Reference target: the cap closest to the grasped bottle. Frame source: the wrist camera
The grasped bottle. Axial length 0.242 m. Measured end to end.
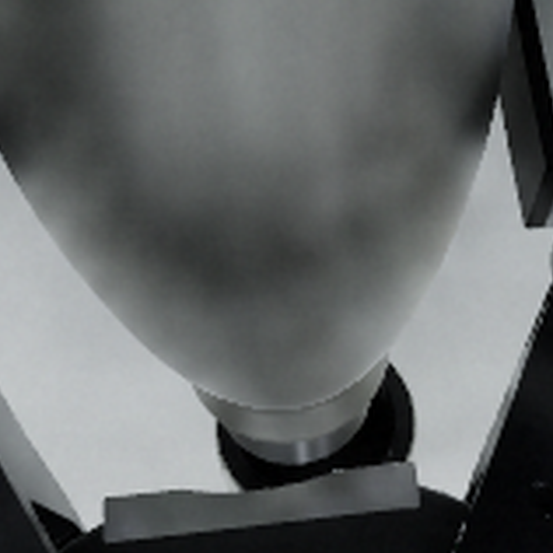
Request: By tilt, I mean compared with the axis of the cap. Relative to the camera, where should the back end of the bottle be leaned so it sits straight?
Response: Away from the camera
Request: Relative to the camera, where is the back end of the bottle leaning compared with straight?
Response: Toward the camera
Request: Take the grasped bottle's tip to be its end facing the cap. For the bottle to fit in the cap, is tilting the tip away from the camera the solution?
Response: No
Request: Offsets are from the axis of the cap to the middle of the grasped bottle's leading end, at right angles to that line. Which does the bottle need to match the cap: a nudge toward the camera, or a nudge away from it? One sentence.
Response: It needs a nudge toward the camera.
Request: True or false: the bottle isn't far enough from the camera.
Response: False
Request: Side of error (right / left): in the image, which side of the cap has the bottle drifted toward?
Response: Left
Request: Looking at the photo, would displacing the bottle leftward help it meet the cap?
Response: No
